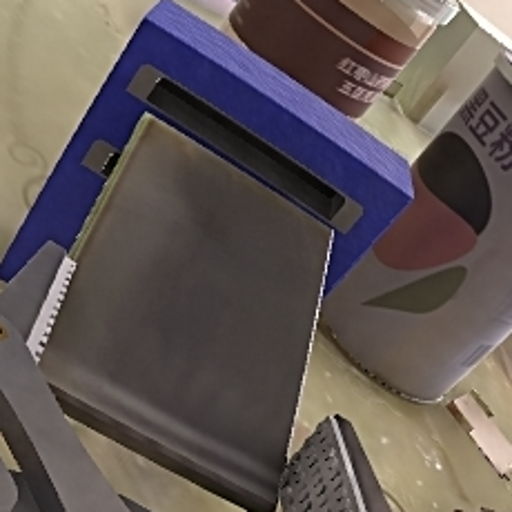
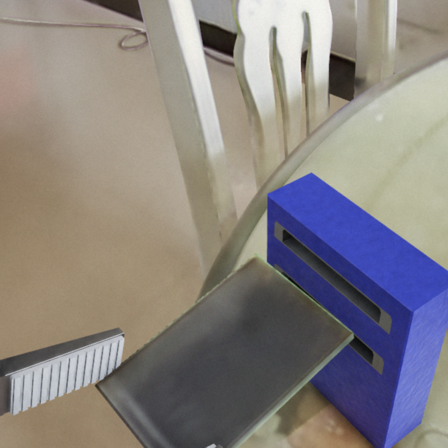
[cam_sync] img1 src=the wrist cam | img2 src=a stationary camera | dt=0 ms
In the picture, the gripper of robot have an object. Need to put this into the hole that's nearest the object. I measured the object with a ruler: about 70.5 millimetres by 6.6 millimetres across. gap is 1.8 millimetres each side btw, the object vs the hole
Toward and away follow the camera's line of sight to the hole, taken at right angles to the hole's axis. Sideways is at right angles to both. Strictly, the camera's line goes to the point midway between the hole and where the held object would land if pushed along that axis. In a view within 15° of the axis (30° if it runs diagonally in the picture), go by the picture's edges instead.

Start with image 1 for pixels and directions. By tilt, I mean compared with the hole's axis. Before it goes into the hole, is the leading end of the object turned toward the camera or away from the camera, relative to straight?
toward

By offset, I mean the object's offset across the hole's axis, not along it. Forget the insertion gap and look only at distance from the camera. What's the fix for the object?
Move it toward the camera.
